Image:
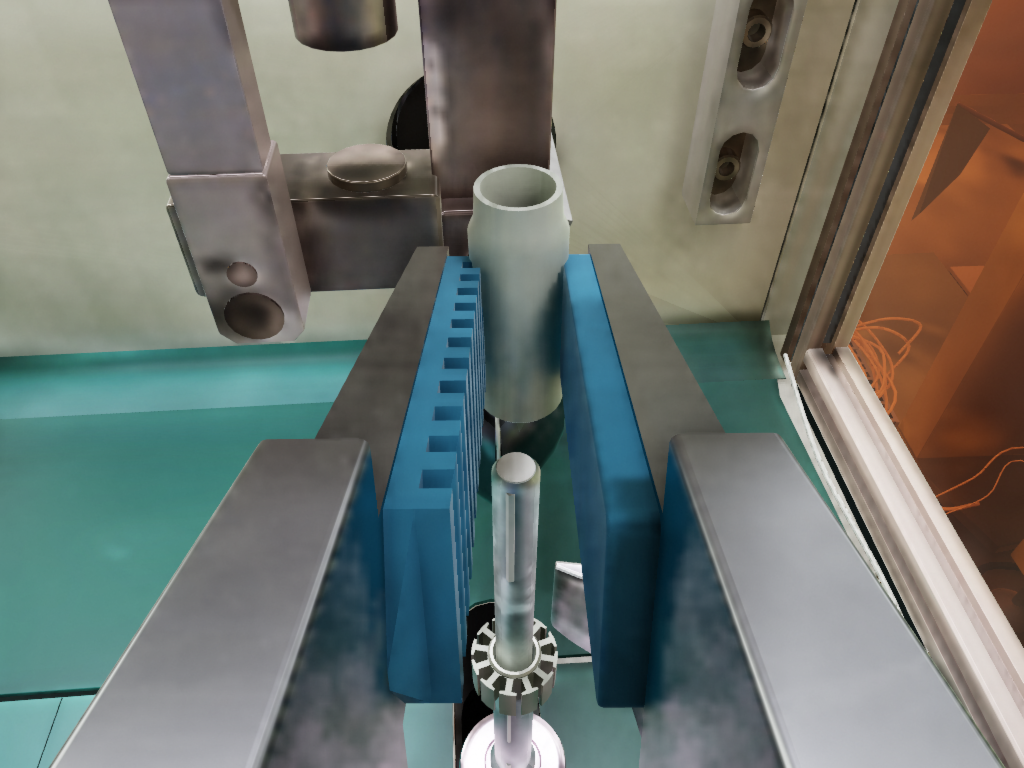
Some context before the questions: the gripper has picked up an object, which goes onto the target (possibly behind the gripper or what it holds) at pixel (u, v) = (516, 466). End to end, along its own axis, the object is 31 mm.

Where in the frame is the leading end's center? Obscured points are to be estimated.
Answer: [520, 394]
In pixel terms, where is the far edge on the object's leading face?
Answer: [520, 365]
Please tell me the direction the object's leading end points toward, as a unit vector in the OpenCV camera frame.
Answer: [0.02, 0.71, 0.71]
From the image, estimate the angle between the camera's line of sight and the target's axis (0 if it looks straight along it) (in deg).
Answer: 39.2°
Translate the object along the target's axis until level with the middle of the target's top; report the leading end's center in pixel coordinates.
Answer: [519, 478]
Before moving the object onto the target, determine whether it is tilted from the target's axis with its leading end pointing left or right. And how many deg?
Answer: Right, 1.1°
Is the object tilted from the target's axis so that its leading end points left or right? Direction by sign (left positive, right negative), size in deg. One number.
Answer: -1.1
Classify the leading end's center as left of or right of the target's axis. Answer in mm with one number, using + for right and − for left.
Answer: 0.5
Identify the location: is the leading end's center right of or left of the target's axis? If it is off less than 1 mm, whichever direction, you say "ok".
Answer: ok
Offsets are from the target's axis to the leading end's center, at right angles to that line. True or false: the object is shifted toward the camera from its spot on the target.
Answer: True
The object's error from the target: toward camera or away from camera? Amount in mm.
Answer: Toward camera, 2.2 mm.
